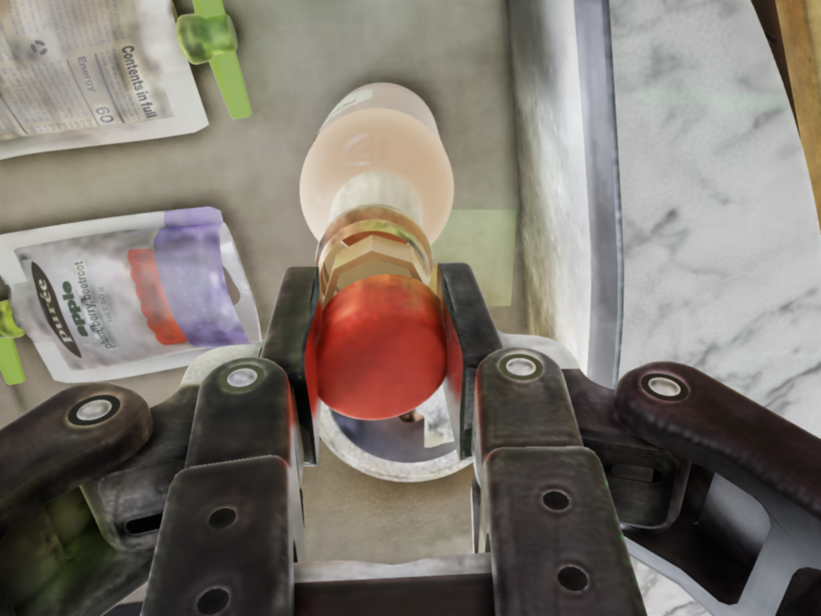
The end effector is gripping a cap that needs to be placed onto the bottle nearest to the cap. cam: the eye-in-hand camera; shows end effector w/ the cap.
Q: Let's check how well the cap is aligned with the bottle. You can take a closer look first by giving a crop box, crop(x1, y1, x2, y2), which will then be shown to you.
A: crop(270, 240, 490, 460)
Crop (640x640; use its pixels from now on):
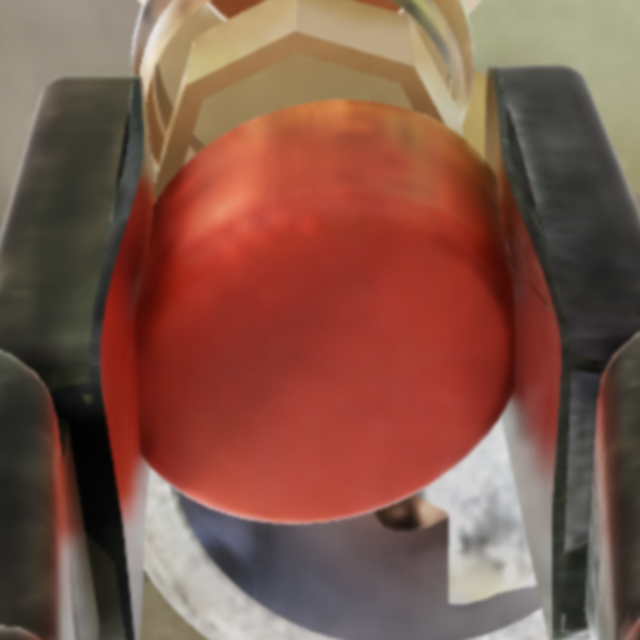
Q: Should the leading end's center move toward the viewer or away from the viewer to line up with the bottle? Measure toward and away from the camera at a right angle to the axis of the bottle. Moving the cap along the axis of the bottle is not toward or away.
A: toward
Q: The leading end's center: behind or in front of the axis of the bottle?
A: behind
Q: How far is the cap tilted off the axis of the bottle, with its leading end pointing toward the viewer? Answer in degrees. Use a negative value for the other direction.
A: 4
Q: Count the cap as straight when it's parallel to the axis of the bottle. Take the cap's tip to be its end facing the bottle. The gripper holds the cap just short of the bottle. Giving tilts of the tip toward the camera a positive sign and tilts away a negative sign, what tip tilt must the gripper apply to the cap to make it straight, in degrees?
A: -4°
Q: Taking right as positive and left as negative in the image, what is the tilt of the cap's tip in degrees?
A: -4°
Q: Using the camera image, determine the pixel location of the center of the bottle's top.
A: [312, 179]
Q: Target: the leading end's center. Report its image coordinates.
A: [322, 261]
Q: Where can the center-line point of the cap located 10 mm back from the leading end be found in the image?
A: [332, 343]
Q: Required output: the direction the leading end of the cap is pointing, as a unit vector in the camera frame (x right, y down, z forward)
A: [-0.10, -0.49, 0.87]
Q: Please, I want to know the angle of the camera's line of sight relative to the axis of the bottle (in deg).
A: 24°
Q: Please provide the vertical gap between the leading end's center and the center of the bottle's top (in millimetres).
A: 1.9 mm
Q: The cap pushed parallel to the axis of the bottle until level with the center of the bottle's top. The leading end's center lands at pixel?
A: [323, 248]
